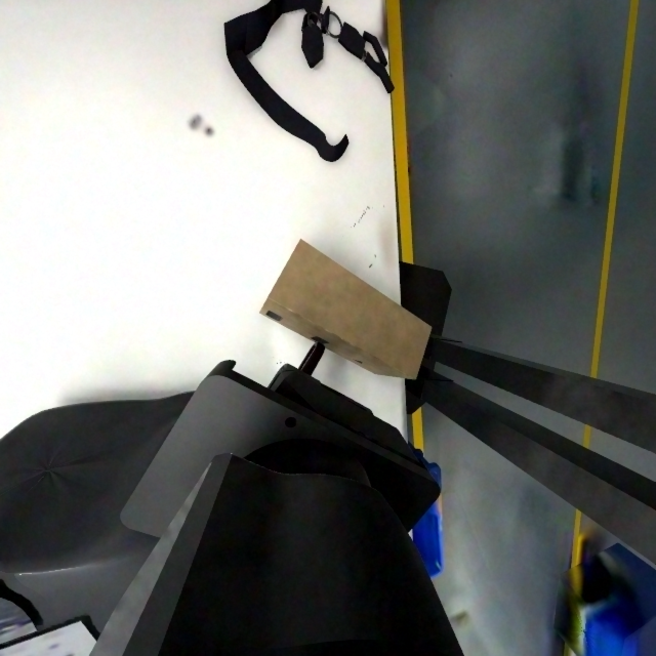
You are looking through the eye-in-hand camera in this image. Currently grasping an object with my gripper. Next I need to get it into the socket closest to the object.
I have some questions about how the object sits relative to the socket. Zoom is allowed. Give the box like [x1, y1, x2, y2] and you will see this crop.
[260, 310, 370, 420]
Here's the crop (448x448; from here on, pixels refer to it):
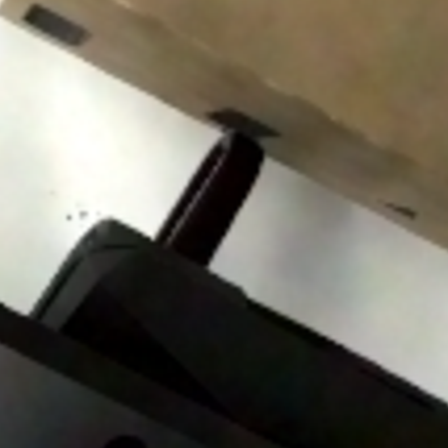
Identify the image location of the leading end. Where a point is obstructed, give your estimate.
(248, 136)
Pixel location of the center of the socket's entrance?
(241, 124)
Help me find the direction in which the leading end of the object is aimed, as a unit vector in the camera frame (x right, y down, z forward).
[0.50, -0.85, 0.16]
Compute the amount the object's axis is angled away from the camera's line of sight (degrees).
85
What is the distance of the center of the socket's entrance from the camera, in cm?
18.2 cm
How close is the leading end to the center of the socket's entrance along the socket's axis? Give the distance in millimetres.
1.9 mm
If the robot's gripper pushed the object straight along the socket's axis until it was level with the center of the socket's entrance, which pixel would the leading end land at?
(252, 128)
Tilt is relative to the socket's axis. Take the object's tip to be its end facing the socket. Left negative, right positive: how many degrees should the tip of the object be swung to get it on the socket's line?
-6°
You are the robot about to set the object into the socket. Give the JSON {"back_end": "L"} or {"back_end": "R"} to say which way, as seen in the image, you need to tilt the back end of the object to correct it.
{"back_end": "R"}
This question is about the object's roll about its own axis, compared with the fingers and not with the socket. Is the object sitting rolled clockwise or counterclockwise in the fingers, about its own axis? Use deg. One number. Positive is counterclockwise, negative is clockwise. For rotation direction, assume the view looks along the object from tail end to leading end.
-1
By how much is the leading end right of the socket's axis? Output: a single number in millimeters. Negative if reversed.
2.4
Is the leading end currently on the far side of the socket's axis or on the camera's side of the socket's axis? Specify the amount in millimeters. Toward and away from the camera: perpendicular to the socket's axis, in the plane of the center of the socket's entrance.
Can't tell exactly from this view: somewhere between 8.0 mm to the camera's side and 9.0 mm to the far side. I'd look again from closer, or from another side.
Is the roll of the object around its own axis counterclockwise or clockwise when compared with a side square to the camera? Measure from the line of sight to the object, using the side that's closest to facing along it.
clockwise
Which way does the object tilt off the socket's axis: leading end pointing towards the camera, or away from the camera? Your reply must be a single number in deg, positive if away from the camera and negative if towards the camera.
-7
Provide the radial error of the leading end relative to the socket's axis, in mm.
2.9
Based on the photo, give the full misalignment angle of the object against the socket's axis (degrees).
9
